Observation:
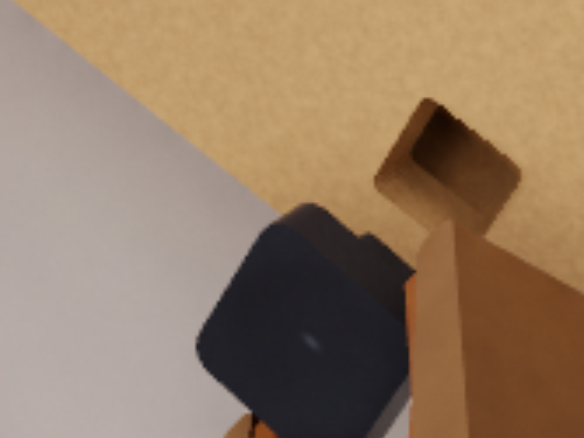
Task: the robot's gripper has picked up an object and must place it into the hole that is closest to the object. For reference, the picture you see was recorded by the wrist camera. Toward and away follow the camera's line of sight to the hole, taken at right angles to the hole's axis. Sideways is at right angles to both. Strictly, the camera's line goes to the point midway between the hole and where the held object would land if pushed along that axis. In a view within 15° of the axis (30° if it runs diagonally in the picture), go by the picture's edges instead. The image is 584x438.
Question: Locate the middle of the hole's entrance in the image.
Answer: [446, 178]
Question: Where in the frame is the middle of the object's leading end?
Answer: [380, 300]
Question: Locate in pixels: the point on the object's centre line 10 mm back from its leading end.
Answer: [314, 342]
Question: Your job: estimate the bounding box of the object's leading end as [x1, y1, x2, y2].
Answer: [317, 227, 446, 373]
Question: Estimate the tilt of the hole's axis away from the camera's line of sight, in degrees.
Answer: 35°
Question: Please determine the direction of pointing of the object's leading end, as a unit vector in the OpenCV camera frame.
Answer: [0.39, -0.18, 0.90]
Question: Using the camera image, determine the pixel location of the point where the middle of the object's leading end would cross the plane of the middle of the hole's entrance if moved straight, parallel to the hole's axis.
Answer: [444, 243]
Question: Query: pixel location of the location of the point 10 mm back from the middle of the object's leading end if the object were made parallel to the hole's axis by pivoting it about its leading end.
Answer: [317, 357]
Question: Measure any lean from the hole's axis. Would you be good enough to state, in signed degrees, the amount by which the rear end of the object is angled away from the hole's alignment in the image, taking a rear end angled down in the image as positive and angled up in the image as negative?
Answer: -6°
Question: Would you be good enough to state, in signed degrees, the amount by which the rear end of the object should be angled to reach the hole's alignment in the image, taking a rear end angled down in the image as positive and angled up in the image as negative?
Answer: +6°
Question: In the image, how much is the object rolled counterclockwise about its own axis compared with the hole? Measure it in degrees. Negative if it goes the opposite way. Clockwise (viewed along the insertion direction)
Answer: 0
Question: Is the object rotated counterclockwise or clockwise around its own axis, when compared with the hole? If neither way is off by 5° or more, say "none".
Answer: none
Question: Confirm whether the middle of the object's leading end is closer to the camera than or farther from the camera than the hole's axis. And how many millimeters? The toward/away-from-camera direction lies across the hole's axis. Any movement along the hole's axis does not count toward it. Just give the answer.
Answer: Farther, 5 mm
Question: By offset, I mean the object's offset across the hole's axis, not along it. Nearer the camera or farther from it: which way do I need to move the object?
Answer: Nearer the camera.
